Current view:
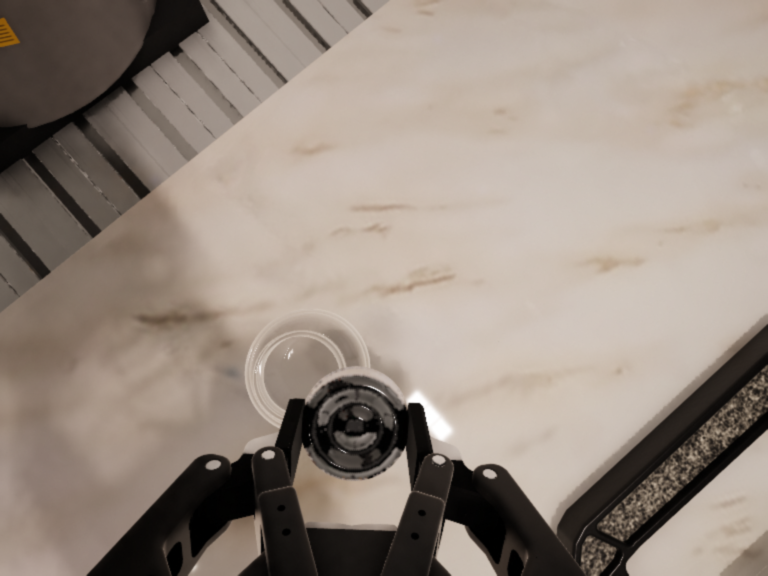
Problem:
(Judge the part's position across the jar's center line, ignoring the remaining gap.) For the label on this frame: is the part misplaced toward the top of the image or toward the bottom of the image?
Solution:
Bottom

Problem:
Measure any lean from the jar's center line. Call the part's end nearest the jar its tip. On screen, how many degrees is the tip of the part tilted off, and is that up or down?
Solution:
8.9°, up

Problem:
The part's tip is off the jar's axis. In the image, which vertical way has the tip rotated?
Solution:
Up

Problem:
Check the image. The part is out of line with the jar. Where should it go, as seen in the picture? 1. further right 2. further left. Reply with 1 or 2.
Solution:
2

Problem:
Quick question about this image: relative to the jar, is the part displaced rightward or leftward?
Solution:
It's displaced rightward.

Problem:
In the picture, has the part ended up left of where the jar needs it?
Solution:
No
